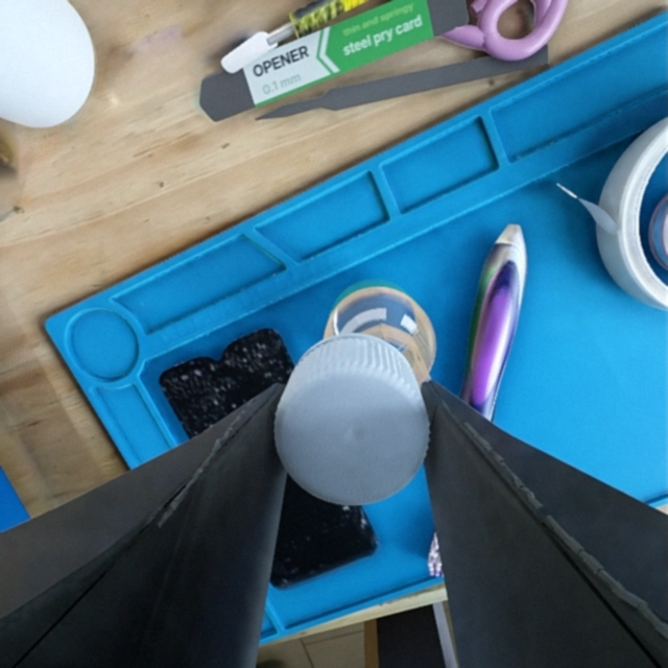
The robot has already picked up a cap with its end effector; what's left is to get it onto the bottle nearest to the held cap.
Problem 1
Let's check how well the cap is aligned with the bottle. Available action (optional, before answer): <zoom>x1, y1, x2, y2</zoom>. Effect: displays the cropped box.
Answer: <zoom>220, 230, 480, 490</zoom>
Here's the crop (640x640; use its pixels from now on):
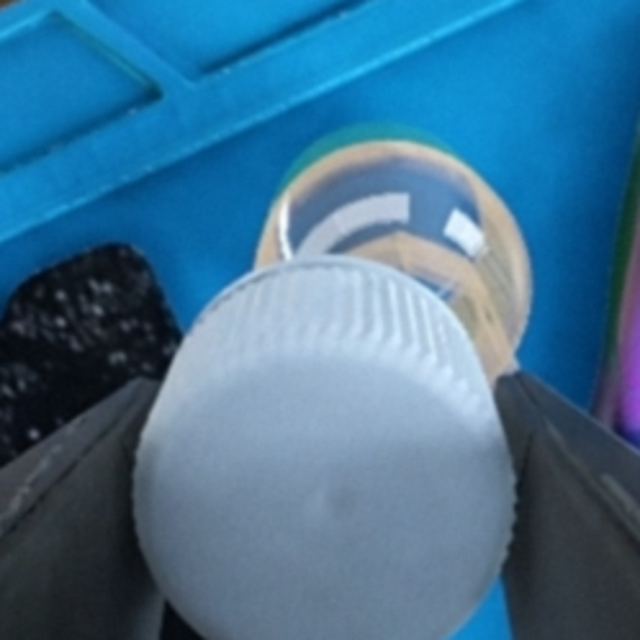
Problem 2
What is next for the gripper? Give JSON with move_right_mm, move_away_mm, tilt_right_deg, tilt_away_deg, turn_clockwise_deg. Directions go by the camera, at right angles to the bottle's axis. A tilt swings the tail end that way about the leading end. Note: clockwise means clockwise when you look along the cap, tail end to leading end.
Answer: {"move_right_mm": 9.5, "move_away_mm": 4.7, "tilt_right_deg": 1, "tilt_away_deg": -1, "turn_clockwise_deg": 0}
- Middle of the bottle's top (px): (409, 368)
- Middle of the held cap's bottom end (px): (326, 406)
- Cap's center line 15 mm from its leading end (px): (323, 471)
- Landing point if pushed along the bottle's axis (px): (327, 340)
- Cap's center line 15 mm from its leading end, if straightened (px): (326, 467)
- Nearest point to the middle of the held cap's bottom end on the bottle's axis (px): (425, 440)
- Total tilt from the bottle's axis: 2 deg
